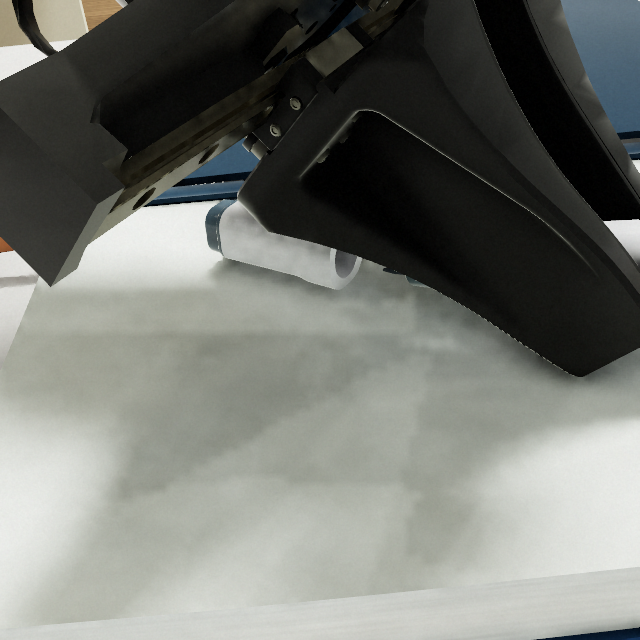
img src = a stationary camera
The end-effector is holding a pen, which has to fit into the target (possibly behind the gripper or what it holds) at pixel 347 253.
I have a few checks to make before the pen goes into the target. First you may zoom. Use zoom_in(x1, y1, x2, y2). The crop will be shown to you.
zoom_in(290, 200, 430, 340)
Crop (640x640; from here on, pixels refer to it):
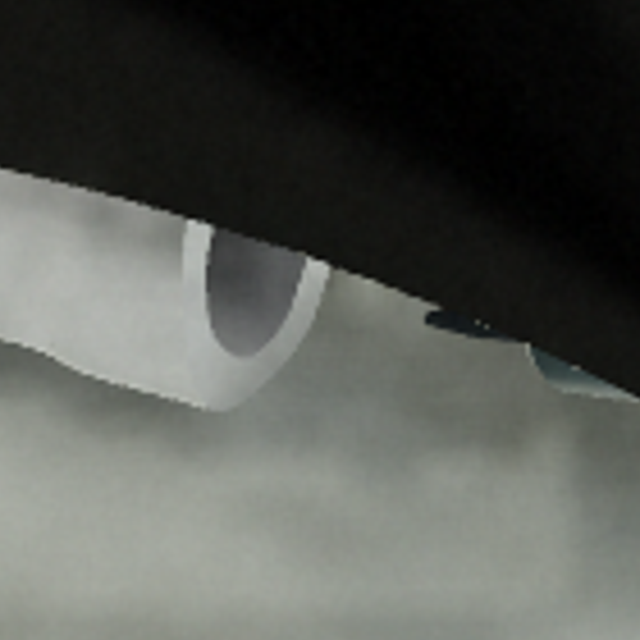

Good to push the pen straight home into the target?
Not yet. Swing the pen's tail end 12° down in the image and 8° away from the camera, pivoting on its leading end. Move the pen 1.7 mm up in the image and 2.2 mm towards the camera. Then push it straight in.
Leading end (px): [426, 319]
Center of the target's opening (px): [260, 245]
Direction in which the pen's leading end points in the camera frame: [-0.82, -0.02, 0.58]
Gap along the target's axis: 8.8 mm
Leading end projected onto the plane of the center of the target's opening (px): [271, 283]
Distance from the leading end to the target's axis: 2.8 mm
